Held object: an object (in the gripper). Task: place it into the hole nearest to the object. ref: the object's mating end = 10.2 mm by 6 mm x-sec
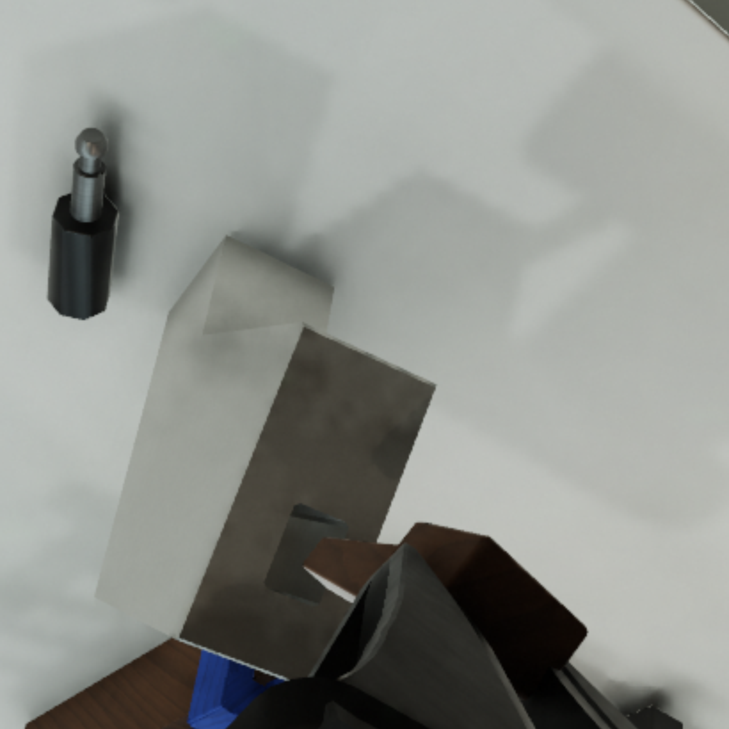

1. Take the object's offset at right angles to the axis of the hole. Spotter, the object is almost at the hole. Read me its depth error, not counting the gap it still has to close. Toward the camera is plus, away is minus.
+3.5 mm
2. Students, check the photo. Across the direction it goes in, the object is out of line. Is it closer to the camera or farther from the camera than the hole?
Closer
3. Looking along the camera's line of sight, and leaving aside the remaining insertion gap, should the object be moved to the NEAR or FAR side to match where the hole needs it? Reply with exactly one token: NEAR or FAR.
FAR
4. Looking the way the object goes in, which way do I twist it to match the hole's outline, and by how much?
Counterclockwise, 18°
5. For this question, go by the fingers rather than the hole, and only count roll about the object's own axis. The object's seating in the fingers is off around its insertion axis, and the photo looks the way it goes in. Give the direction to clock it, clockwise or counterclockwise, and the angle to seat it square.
counterclockwise, 9°
